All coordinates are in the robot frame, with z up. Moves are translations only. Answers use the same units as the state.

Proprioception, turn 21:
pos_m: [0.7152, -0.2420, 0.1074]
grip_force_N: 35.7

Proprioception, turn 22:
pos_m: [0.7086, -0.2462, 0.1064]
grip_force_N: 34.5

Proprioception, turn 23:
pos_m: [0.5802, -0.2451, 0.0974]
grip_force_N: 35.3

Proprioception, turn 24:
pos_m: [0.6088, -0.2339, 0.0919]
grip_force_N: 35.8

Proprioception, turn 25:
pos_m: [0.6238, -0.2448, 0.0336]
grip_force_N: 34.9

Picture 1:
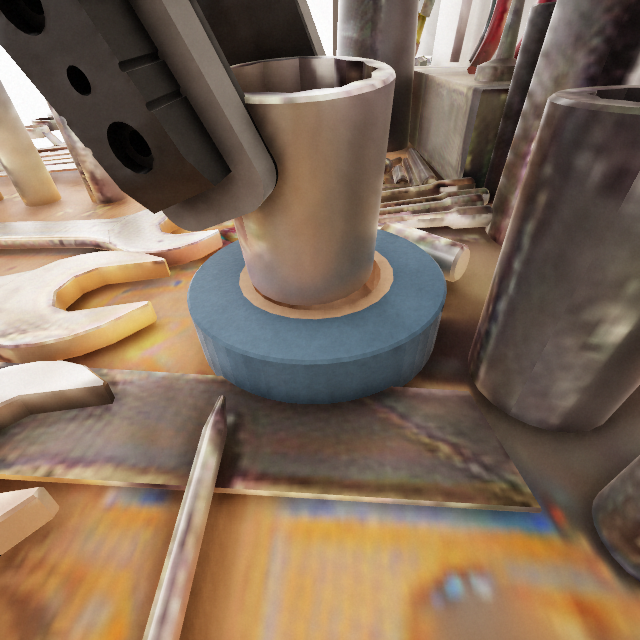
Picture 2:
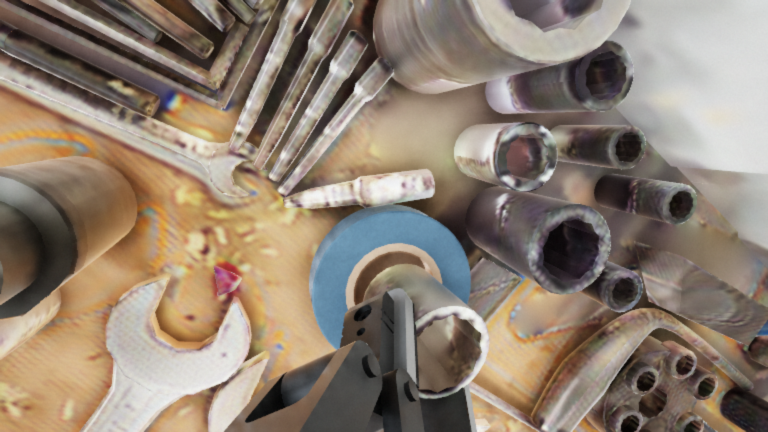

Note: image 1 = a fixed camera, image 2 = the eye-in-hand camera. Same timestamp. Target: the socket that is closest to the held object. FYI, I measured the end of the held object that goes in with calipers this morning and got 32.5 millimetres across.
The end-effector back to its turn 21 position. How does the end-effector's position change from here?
[0.0914, 0.0028, 0.0738]
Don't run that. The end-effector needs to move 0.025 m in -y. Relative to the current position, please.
[0.0000, -0.0250, 0.0000]
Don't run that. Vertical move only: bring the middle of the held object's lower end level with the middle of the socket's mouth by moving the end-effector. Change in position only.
[0.0000, 0.0000, -0.0040]
